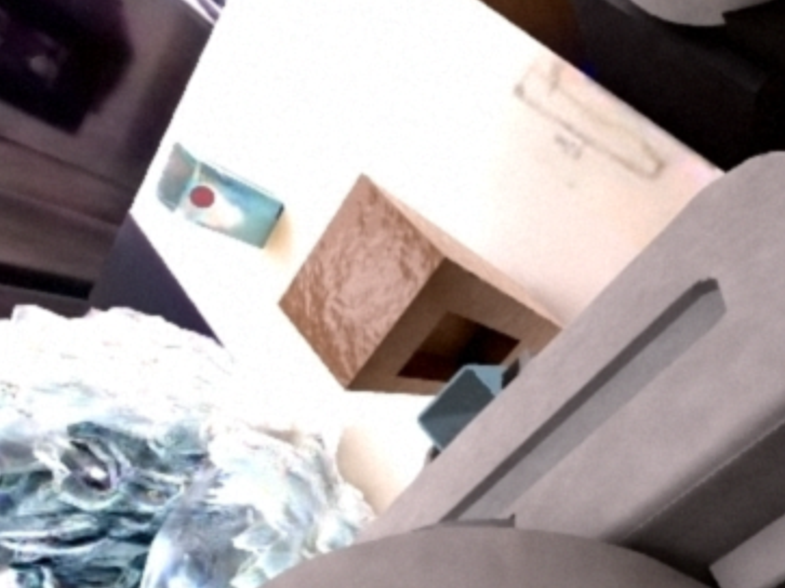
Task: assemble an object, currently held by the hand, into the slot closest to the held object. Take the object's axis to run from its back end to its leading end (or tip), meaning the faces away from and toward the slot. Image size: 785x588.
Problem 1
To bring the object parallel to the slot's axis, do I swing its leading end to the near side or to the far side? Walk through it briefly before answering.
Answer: If it were straight, the object would be seen about 69° from end-on
It's seen about 75° from end-on
Its back end leans 75 - 69 = 6° to the far side, so its leading end points to the near side
Final answer: Far side

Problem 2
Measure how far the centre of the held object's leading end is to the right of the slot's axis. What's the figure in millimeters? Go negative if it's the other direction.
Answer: -5.7

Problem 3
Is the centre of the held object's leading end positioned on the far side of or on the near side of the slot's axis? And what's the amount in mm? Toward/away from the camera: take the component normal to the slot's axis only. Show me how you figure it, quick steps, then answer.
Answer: Leading end at [479, 388], slot at [467, 355]
Gap along the axis ≈ 13.9 mm
Pushed straight in, it lands at [458, 365]
Its miss has a component of 1.5 px to the far side
Scale that way ≈ 1.01 px/mm
Offset = 1.5 / 1.01 = 1.5 mm
Final answer: 1.5 mm to the far side

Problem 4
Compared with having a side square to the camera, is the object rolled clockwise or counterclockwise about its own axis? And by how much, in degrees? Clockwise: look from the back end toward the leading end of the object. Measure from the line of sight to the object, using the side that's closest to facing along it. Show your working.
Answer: Across its leading end, its midline runs from [456, 411] to [502, 363]
Square to the camera, that would run from [452, 411] to [505, 365]
So it's rolled about 18° counterclockwise
Final answer: 18 degrees counterclockwise

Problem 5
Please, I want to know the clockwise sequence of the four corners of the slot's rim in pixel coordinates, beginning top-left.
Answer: [447, 310], [521, 340], [481, 386], [395, 376]

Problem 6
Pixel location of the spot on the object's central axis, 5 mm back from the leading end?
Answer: [486, 397]

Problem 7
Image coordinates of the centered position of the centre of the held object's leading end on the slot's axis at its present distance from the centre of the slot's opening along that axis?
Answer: [488, 378]

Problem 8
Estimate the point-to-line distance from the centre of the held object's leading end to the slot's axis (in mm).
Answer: 5.9
